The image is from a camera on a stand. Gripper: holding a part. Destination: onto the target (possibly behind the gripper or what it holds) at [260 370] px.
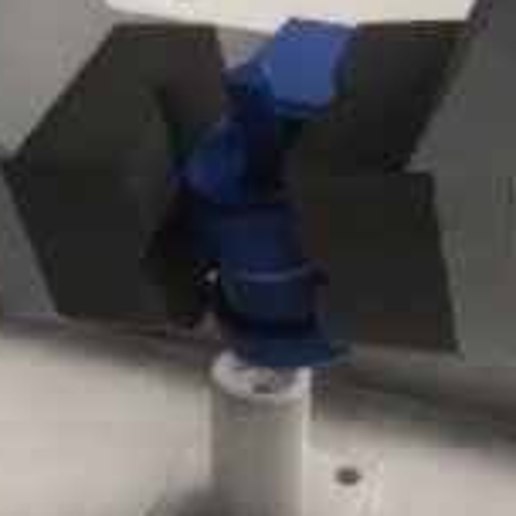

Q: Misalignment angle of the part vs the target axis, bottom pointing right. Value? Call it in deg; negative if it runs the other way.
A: 12
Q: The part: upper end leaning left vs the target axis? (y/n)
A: yes
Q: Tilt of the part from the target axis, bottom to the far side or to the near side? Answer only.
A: far side
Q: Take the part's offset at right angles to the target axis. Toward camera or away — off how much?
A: 4 mm toward the camera.
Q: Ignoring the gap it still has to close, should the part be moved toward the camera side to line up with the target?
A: No
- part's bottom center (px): [301, 311]
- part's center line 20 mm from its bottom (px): [249, 93]
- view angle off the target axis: 52°
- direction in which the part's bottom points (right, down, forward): [0.21, 0.82, 0.53]
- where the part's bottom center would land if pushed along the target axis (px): [298, 398]
